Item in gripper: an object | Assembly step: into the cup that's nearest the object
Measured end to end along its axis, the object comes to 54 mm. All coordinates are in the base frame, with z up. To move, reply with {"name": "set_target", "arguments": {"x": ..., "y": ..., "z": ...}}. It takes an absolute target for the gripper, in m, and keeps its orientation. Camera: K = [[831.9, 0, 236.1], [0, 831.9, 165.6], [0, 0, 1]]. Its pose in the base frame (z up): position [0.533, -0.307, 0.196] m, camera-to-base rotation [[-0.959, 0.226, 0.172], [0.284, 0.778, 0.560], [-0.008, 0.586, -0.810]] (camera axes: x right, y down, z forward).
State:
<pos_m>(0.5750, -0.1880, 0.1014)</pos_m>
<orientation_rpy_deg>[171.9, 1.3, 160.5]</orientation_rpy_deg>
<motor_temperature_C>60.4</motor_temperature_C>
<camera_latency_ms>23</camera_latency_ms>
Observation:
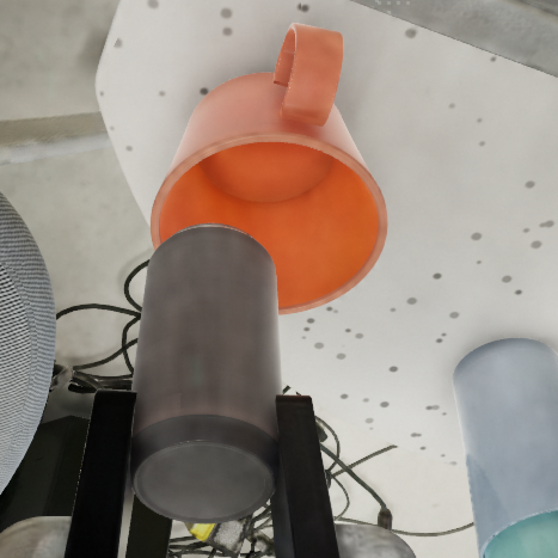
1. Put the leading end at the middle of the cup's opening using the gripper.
{"name": "set_target", "arguments": {"x": 0.5649, "y": -0.1760, "z": 0.0806}}
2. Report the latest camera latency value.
23 ms
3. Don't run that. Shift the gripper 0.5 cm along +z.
{"name": "set_target", "arguments": {"x": 0.5750, "y": -0.1880, "z": 0.1064}}
